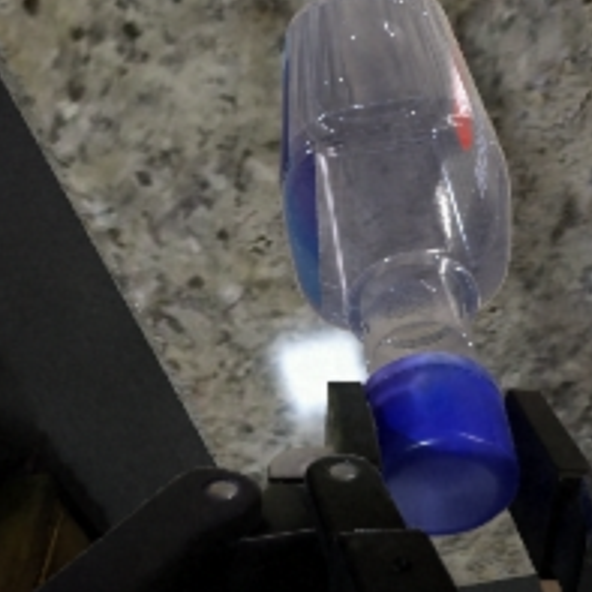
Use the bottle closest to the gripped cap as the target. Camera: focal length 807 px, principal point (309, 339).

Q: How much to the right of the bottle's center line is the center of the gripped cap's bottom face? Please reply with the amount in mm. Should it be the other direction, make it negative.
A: -0.3
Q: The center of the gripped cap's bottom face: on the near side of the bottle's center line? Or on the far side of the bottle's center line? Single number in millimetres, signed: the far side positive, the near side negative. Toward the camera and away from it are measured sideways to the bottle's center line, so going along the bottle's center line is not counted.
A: -2.4
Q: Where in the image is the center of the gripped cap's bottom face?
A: (427, 406)
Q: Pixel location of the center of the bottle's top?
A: (421, 360)
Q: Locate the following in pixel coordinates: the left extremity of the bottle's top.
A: (366, 369)
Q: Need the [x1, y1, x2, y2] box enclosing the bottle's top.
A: [366, 317, 476, 399]
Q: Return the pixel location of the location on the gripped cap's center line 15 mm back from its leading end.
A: (436, 460)
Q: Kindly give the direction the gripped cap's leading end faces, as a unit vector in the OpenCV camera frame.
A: [0.00, -0.64, 0.77]
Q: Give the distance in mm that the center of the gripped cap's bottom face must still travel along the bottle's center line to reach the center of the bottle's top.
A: 17.0 mm
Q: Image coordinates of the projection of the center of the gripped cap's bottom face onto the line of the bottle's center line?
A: (430, 414)
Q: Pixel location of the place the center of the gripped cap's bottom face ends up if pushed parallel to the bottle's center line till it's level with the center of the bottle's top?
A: (418, 352)
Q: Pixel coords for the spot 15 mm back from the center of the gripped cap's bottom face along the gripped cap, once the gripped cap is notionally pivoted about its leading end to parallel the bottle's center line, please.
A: (437, 461)
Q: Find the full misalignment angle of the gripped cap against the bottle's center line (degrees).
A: 1
